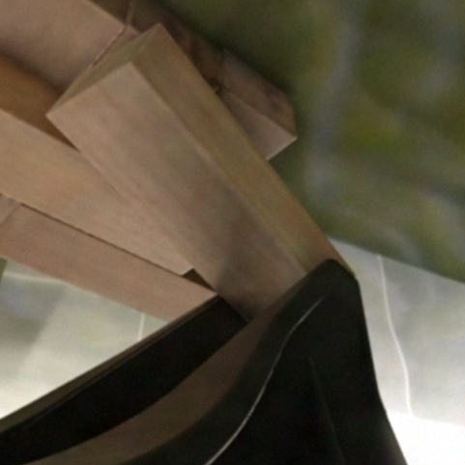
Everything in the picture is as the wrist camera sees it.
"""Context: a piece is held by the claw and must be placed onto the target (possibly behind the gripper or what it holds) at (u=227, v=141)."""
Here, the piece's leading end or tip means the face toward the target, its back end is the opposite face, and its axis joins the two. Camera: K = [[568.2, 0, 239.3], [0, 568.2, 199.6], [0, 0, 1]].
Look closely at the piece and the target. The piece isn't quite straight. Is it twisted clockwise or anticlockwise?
clockwise
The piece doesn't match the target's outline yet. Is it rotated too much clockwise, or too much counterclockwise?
It's rotated too much clockwise.
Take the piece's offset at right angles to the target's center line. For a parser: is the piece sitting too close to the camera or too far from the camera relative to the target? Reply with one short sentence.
It is too close to the camera.
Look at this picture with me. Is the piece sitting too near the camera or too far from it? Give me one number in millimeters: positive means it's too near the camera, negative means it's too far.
+2.3 mm
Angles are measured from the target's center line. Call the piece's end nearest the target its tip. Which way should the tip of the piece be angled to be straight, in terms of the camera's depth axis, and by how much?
Toward the camera, 5°
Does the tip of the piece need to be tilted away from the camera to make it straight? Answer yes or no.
no
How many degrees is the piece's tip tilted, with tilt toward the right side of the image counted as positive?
15°
